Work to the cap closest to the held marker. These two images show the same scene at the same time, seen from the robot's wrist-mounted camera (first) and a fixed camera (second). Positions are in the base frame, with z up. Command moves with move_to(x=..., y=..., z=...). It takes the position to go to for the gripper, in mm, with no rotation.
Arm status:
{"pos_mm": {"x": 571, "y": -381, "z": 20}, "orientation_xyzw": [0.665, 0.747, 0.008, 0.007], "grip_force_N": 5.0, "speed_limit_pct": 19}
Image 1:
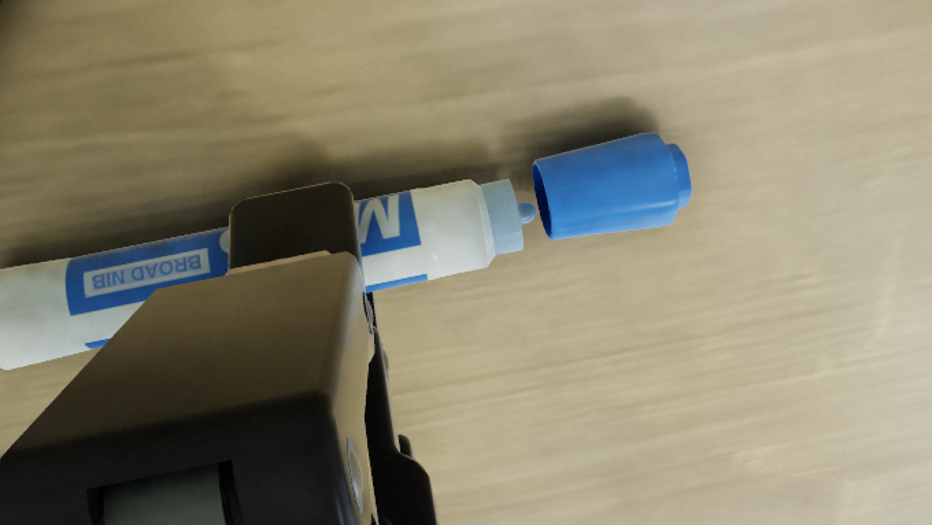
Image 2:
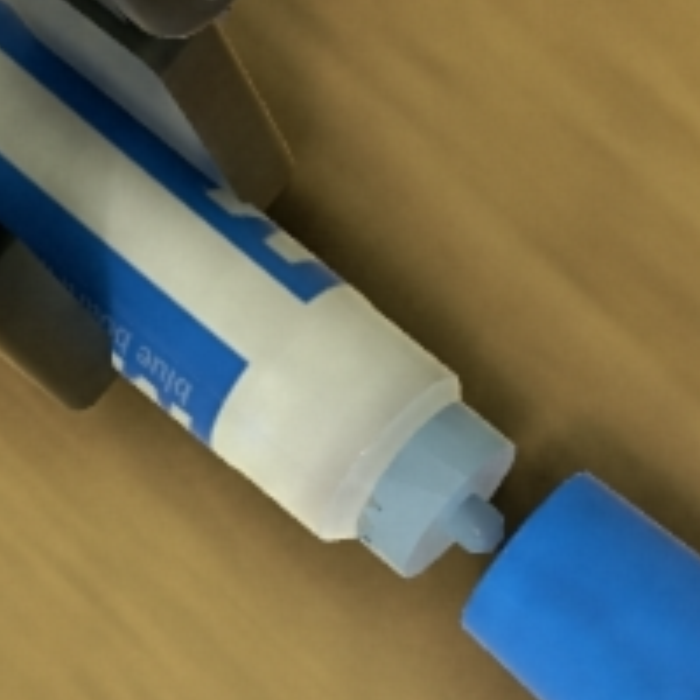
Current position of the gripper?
{"x": 571, "y": -381, "z": 20}
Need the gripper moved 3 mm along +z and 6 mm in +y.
move_to(x=571, y=-375, z=23)
